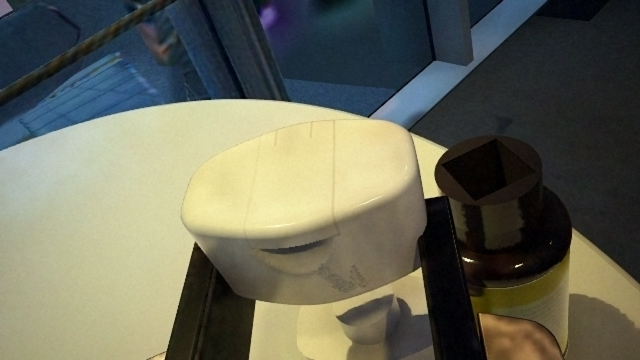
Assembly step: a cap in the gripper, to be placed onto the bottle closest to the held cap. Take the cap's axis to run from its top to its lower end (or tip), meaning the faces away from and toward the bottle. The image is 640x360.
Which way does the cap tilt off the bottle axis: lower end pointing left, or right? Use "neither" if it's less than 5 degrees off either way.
neither

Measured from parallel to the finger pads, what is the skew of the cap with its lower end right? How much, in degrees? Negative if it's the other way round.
1

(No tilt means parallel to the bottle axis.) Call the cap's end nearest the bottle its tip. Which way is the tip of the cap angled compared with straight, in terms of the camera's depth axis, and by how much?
Away from the camera, 2°

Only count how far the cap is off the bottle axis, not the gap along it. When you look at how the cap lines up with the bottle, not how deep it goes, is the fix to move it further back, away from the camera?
Yes

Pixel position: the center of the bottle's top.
(361, 297)

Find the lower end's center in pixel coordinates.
(325, 244)

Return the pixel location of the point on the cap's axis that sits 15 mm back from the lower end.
(305, 199)

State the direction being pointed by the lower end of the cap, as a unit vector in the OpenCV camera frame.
[0.28, 0.70, 0.66]

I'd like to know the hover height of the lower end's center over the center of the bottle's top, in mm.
35.5

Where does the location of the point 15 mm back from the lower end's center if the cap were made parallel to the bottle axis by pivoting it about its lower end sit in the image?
(303, 197)

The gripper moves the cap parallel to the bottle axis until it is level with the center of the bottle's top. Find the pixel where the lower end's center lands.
(364, 329)
